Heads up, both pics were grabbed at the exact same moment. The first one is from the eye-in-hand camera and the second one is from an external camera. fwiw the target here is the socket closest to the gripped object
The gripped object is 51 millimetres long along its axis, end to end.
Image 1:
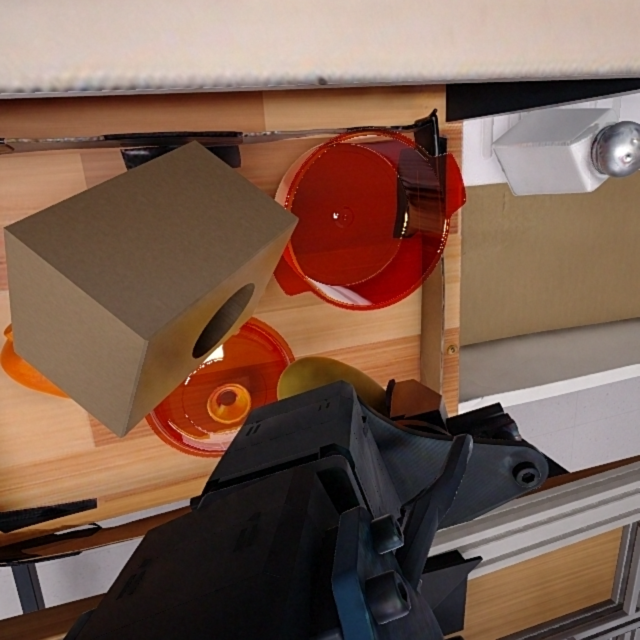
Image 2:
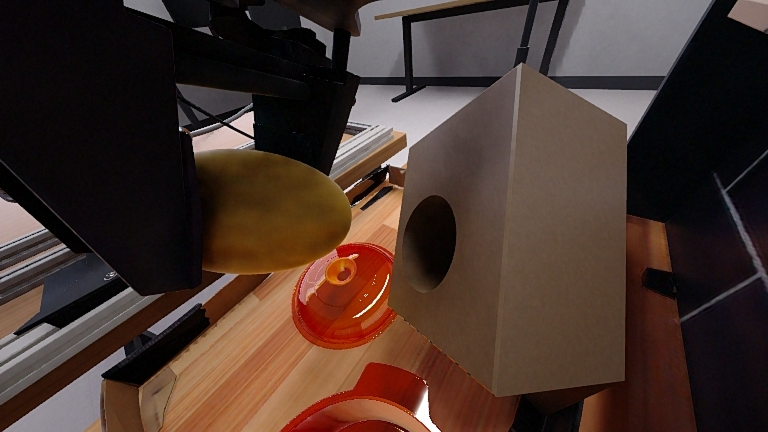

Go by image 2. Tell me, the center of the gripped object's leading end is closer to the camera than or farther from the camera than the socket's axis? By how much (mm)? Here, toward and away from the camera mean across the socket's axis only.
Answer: closer, 3.3 mm
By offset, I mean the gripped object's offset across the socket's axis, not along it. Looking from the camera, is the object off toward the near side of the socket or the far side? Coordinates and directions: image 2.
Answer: Near side
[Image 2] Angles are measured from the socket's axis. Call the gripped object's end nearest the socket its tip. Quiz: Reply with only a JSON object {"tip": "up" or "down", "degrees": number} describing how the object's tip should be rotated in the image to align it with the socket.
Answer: {"tip": "down", "degrees": 7}
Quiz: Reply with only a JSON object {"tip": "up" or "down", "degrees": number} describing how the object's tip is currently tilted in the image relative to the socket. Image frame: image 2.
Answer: {"tip": "up", "degrees": 7}
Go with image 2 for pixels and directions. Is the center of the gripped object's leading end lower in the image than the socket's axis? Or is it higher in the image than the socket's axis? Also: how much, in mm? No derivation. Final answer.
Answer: higher, 3.4 mm
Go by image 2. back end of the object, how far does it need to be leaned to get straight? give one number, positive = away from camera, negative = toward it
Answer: -7°
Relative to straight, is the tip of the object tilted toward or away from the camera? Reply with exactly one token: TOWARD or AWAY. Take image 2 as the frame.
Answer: TOWARD
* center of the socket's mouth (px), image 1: (223, 321)
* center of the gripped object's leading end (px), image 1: (284, 370)
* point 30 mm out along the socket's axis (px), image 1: (289, 372)
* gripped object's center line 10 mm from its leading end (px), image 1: (307, 387)
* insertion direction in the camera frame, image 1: [-0.79, -0.61, 0.07]
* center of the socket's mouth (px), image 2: (424, 241)
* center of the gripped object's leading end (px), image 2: (351, 218)
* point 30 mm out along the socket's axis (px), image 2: (342, 228)
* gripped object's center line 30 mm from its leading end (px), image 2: (242, 212)
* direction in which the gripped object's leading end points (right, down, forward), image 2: [0.97, 0.06, 0.23]
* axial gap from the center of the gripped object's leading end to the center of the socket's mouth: 28.4 mm
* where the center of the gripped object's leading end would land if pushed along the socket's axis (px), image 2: (430, 233)
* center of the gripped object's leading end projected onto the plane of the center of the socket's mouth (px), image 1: (221, 320)
